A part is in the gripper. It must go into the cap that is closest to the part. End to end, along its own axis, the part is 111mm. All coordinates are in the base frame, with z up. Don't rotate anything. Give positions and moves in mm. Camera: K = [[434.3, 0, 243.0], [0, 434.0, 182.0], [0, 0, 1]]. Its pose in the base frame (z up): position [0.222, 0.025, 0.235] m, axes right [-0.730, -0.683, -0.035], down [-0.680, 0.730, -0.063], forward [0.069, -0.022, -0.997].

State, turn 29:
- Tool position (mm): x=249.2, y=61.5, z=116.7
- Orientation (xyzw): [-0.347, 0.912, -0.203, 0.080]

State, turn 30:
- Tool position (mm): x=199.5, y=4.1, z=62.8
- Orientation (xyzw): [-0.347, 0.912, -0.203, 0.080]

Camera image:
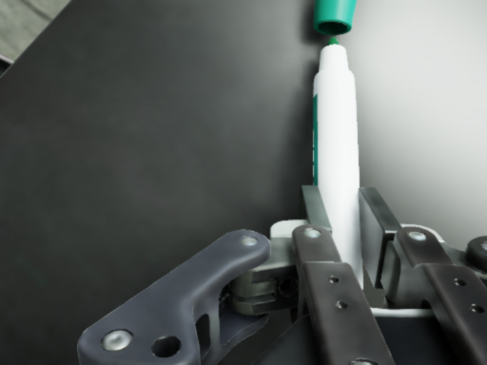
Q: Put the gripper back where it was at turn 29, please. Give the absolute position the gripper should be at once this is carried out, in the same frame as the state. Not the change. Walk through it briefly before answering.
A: Now at x=199.5, y=4.1, z=62.8
Move by x=49.7, y=57.4, z=53.9
x: 199.5 + 49.7 = 249.2
y: 4.1 + 57.4 = 61.5
z: 62.8 + 53.9 = 116.7
So: x=249.2, y=61.5, z=116.7
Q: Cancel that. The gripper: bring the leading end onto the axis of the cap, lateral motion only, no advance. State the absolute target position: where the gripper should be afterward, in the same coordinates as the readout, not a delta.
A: x=200.6, y=5.0, z=67.8
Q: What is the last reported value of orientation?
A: [-0.347, 0.912, -0.203, 0.080]
